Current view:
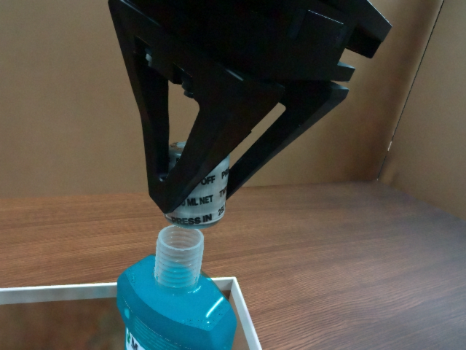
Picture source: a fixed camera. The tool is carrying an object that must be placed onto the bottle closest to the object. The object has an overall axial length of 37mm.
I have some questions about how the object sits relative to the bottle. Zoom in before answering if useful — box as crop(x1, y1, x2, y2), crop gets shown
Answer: crop(140, 160, 260, 280)
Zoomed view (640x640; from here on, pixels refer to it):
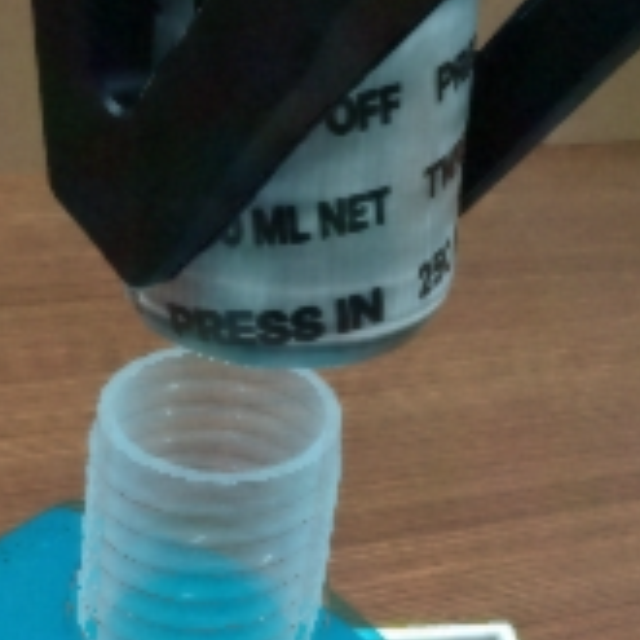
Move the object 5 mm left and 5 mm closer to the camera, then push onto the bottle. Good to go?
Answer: No. Tilt the object's tail end 3° closer to the camera, pivoting on its bottom. Then make that move, and push it straight on.
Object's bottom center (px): (283, 295)
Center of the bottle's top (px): (222, 408)
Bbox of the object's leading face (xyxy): [124, 230, 438, 375]
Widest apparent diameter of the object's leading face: 315 px
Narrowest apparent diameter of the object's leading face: 145 px
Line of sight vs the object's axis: 63°
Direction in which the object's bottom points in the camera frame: [-0.12, 0.94, 0.31]
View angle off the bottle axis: 56°
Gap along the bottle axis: 11 mm
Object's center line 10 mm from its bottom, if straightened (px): (294, 205)
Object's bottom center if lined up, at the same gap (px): (232, 315)
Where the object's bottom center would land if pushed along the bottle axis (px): (272, 385)
